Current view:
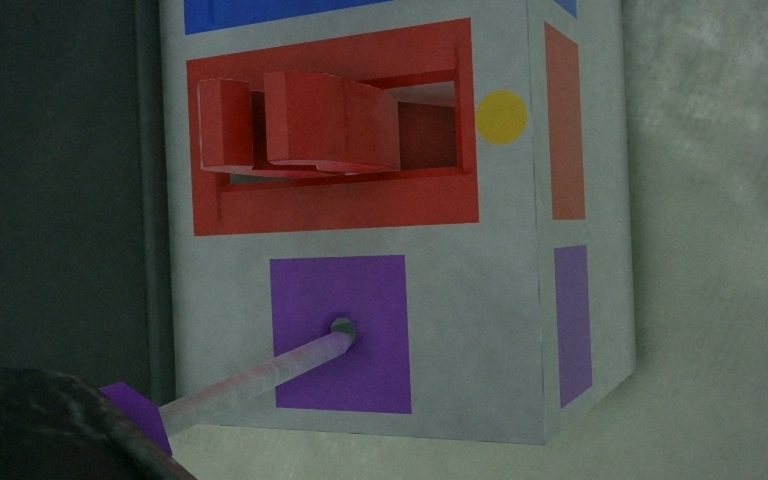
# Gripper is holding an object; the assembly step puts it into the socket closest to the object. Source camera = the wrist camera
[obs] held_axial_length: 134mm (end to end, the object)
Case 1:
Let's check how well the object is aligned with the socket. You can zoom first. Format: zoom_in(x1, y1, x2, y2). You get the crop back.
zoom_in(280, 250, 430, 400)
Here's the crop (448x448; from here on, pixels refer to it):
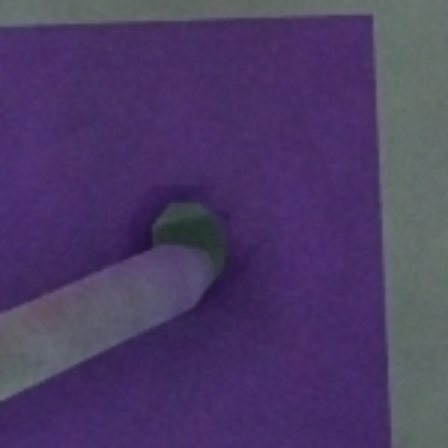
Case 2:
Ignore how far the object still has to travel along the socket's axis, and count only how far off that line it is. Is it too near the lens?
Yes
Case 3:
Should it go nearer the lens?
No
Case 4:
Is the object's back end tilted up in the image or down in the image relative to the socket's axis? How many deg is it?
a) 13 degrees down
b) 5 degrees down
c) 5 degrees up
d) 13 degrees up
b
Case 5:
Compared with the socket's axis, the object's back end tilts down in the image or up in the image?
down
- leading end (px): (199, 266)
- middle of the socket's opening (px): (173, 251)
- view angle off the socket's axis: 29 degrees
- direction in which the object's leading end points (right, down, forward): [0.43, -0.12, 0.90]
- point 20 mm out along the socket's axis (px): (31, 285)
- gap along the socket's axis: 1.5 mm
